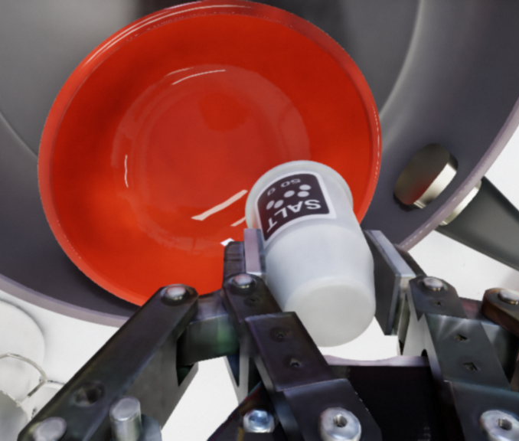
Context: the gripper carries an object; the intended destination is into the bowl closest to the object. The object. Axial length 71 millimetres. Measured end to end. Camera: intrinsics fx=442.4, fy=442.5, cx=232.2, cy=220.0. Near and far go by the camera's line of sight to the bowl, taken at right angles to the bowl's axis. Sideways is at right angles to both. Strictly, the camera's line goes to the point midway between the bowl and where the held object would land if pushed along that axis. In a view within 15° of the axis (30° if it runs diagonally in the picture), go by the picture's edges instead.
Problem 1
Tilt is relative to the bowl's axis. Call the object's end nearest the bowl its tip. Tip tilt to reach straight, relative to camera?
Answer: 8° toward the camera.
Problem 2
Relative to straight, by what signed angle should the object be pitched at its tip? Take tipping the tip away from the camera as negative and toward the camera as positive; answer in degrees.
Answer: +8°
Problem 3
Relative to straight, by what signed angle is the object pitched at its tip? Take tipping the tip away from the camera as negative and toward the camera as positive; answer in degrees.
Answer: -8°
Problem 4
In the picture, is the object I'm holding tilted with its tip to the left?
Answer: No
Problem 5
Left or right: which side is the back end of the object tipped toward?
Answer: Left
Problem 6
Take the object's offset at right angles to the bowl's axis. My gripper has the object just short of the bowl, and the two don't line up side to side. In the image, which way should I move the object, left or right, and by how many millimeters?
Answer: Left, 26.7 mm
